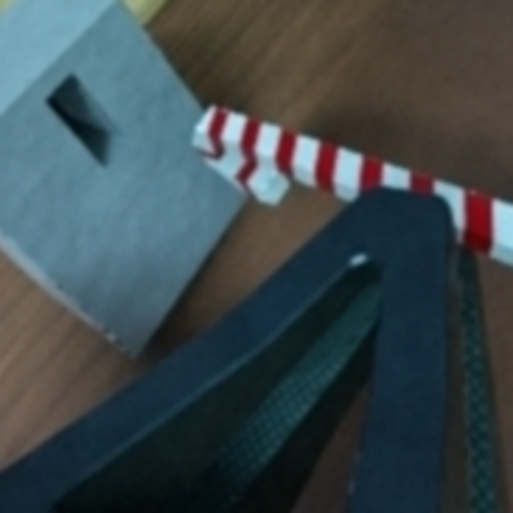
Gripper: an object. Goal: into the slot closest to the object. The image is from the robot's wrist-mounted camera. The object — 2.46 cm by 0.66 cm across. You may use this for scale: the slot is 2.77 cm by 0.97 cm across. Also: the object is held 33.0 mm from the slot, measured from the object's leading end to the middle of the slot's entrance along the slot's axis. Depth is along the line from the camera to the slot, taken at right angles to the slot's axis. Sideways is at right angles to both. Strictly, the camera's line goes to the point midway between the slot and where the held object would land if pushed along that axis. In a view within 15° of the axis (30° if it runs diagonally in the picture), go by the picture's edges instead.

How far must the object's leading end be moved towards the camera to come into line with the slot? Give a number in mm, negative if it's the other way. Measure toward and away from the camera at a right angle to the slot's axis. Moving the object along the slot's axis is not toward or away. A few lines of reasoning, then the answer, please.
Leading end at (207, 142), slot at (88, 121)
Gap along the axis ≈ 33.0 mm
Pushed straight in, it lands at (132, 114)
Its miss has a component of 37.2 px farther from the camera
Scale that way ≈ 3.07 px/mm
Offset = 37.2 / 3.07 = 12.1 mm
So: 12.1
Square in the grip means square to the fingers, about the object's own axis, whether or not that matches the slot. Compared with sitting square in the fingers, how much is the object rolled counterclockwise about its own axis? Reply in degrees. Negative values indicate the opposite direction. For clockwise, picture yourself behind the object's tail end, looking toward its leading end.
1
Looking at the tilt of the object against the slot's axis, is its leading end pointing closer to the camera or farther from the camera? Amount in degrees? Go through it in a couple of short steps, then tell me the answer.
Leading end at (207, 142)
50 mm back along its center line: (365, 203)
If it were straight, that would be at (368, 199)
The difference has a component of 2.3 px closer to the camera
At about 2.99 px/mm, that's 2.3 / 2.99 = 0.8 mm
Its tail end leans asin(0.8 / 50) = 1° that way, so its leading end points farther from the camera
So: farther, 1°
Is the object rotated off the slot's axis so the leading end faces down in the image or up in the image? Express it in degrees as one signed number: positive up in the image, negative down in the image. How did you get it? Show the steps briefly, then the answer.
Leading end at (207, 142)
50 mm back along its center line: (365, 203)
If it were straight, that would be at (368, 199)
The difference has a component of 4.4 px down in the image
At about 5.39 px/mm, that's 4.4 / 5.39 = 0.8 mm
Its tail end leans asin(0.8 / 50) = 1° that way, so its leading end points up in the image
So: 1
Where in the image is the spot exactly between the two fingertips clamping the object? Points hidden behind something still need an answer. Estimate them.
(417, 213)
